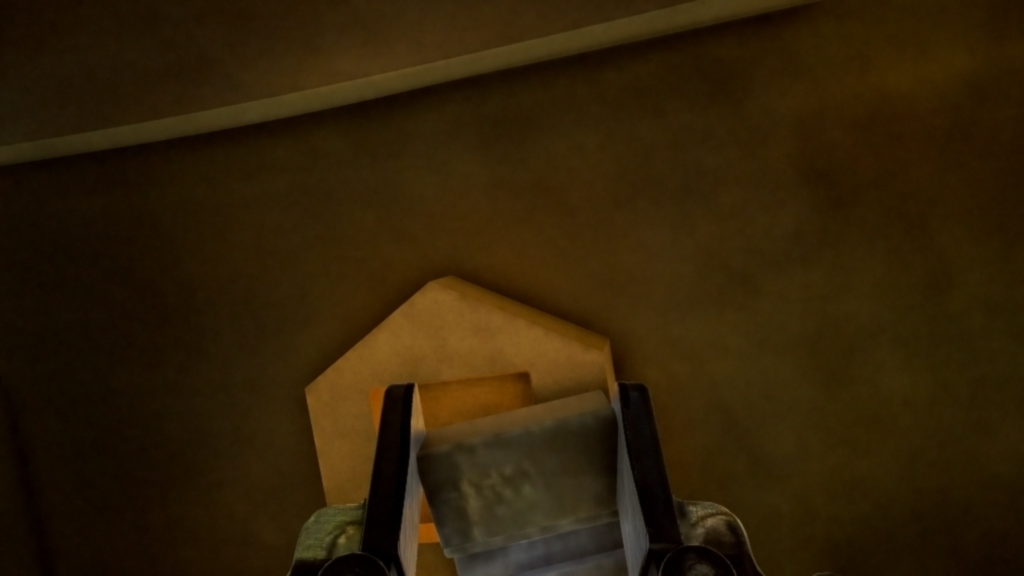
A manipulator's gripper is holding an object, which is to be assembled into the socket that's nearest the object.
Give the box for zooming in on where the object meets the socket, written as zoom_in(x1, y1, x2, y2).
zoom_in(250, 16, 810, 576)
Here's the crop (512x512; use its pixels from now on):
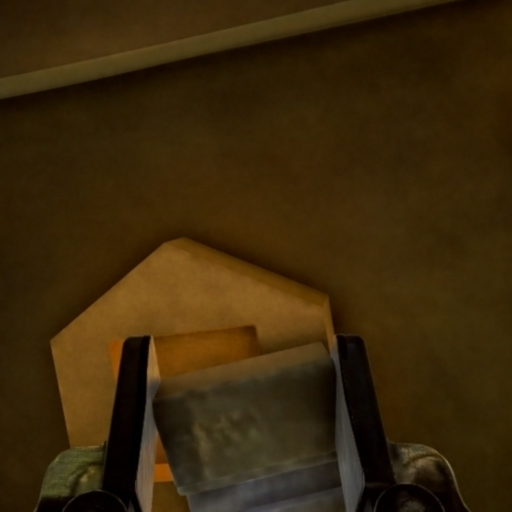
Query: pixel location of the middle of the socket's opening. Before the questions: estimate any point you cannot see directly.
x=192, y=406
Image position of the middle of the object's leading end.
x=258, y=436
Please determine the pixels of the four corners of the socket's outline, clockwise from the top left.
x=107, y=341, x=255, y=323, x=280, y=474, x=134, y=483
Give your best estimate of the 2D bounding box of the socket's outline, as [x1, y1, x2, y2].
[107, 323, 280, 483]
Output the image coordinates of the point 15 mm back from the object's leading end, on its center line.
x=261, y=461
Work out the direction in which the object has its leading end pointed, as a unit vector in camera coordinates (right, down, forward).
[-0.01, -0.07, 1.00]
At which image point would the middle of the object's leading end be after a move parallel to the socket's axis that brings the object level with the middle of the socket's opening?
x=265, y=421
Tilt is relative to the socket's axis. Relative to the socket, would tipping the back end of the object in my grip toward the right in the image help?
No
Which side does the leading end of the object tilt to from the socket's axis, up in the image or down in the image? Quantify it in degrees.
down, 2°
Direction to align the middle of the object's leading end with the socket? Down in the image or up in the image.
up
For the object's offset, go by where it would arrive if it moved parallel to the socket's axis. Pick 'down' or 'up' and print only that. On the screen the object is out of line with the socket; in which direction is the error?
down
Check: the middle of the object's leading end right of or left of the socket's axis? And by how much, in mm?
right, 21 mm
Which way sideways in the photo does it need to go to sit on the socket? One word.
left
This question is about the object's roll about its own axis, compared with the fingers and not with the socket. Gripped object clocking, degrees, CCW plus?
+13°
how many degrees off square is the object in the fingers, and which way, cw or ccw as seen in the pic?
13° ccw
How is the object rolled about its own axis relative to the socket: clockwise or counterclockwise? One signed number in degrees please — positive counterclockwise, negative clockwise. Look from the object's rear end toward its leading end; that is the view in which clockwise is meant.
4
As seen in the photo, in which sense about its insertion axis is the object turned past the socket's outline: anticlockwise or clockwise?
anticlockwise
